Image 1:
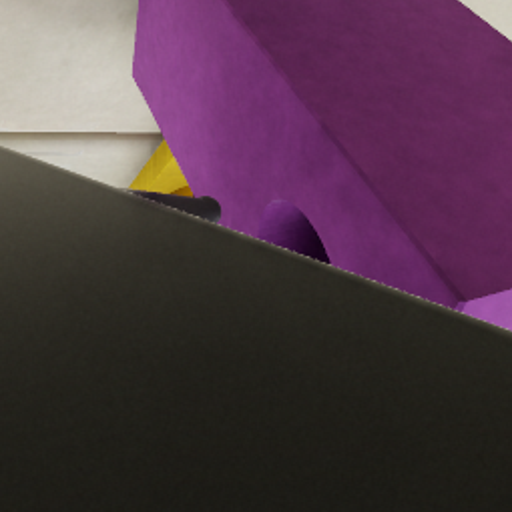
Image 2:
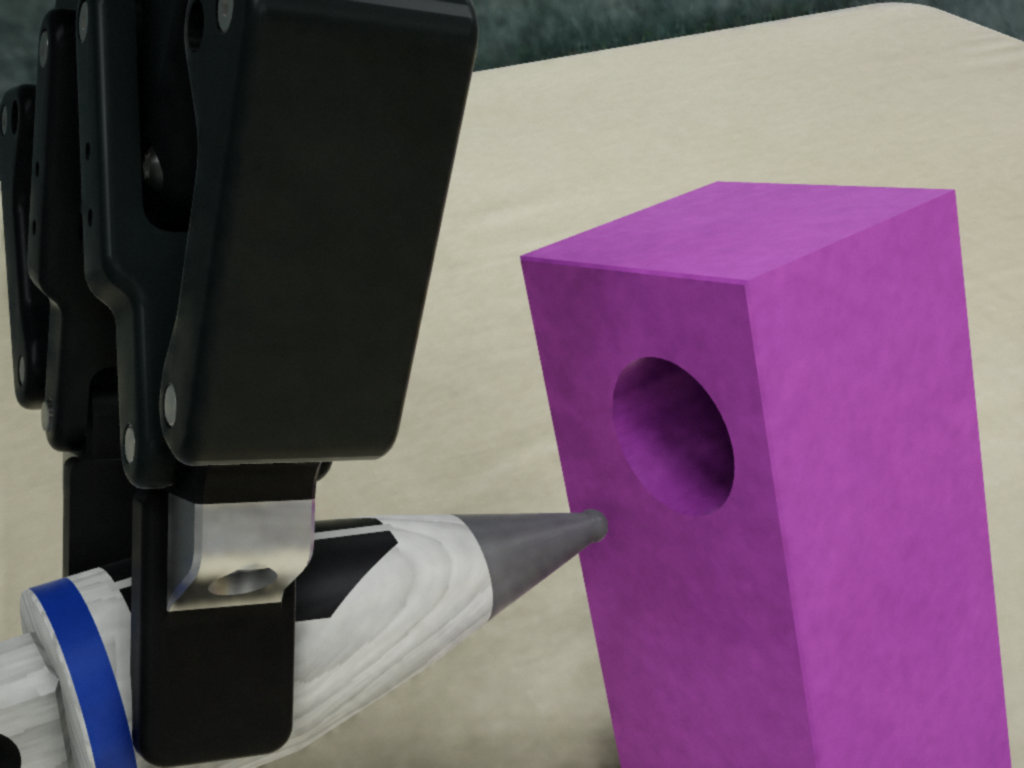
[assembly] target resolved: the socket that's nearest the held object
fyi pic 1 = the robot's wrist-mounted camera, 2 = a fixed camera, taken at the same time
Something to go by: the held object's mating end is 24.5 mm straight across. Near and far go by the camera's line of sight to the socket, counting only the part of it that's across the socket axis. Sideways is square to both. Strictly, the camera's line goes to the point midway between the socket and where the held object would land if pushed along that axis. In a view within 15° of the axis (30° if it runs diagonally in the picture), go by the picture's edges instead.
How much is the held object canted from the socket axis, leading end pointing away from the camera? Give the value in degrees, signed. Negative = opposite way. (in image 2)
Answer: -4

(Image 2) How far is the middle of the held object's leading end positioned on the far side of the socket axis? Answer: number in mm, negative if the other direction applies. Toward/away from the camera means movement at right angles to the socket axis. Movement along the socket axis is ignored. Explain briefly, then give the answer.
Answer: Image 2: leading end at (605, 521), socket at (671, 437)
Image 1: leading end at (219, 209), socket at (294, 277)
Let g be the gap along the axis, d the offset away from image 2's camera, and s the offset downward in image 2
s ≈ 7.7 mm
In image 2 it looks 17.1 mm out along the axis: 0.79 g + 0.61 d - 0.01 s = 17.1
In image 1 it looks 10.2 mm out along the axis: 0.9 g - 0.22 d + 0.38 s = 10.2
Solving: g = 11.4 mm, d = 13.4 mm
Final answer: 13.4

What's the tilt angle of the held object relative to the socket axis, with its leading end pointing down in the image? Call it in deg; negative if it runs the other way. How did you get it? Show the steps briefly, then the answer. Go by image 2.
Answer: Leading end at (605, 521)
50 mm back along its center line: (349, 608)
If it were straight, that would be at (372, 645)
The difference has a component of 42.7 px up in the image
At about 6.31 px/mm, that's 42.7 / 6.31 = 6.8 mm
Its tail end leans asin(6.8 / 50) = 8° that way, so its leading end points down in the image
Final answer: 8

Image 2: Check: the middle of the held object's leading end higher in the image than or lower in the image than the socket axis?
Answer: Lower
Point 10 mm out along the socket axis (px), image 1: (247, 288)
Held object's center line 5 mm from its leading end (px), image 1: (196, 213)
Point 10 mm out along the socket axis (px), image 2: (629, 458)
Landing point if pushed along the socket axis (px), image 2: (651, 496)
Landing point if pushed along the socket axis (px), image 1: (271, 198)

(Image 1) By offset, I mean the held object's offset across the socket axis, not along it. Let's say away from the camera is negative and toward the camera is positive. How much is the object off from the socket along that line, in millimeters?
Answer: -1.0 mm

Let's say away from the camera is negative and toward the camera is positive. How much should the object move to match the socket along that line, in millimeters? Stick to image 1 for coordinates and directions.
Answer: +1.0 mm
